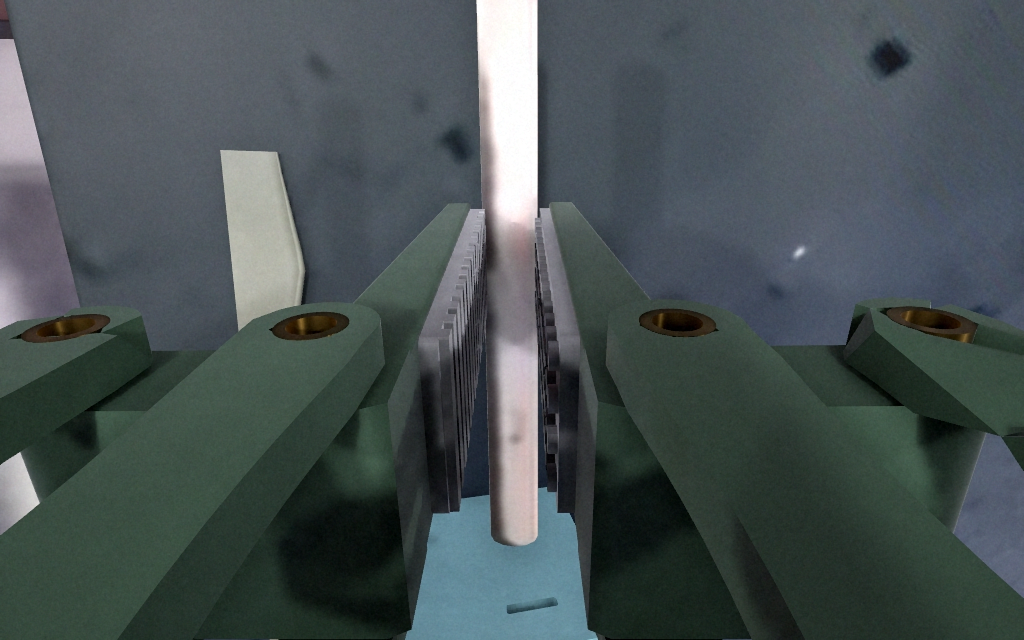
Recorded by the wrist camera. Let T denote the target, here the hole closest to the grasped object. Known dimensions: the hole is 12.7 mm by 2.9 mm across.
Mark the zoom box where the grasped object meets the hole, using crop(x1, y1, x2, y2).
crop(330, 310, 660, 640)
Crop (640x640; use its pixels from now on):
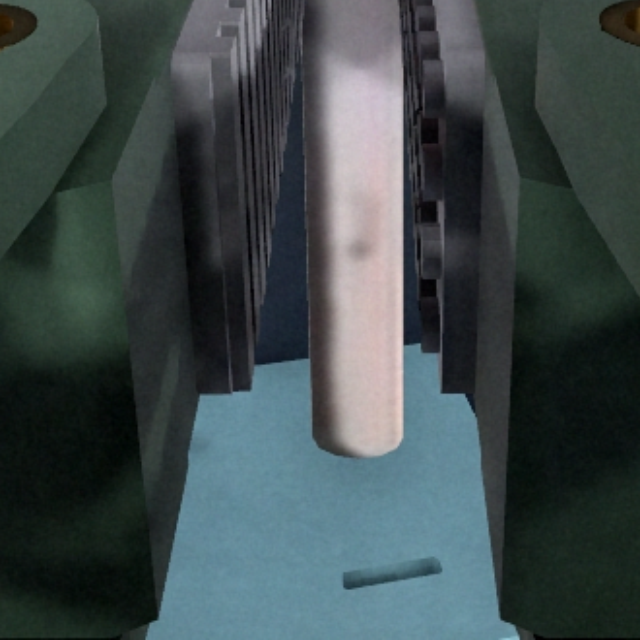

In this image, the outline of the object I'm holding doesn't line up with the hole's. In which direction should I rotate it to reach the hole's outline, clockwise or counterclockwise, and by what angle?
Counterclockwise, 14.0°.

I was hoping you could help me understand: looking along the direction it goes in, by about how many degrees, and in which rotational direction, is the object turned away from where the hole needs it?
14.0° clockwise

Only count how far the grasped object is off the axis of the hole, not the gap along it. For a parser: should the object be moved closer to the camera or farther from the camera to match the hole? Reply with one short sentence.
It should be moved closer to the camera.

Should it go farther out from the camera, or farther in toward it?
Farther in toward the camera, 5 mm.

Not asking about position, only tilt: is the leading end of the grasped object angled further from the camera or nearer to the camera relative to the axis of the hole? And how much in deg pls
nearer, 1.3 deg

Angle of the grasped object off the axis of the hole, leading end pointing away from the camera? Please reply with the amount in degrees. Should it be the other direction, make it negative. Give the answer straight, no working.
-1.3
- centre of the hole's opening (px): (391, 572)
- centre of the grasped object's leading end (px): (357, 456)
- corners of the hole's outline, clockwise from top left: (339, 573), (437, 555), (443, 572), (343, 590)
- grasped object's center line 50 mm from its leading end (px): (352, 79)
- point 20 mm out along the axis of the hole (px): (391, 436)
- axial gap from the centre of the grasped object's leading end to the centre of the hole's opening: 13 mm
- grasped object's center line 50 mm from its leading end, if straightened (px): (353, 82)
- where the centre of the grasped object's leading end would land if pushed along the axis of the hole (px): (358, 540)
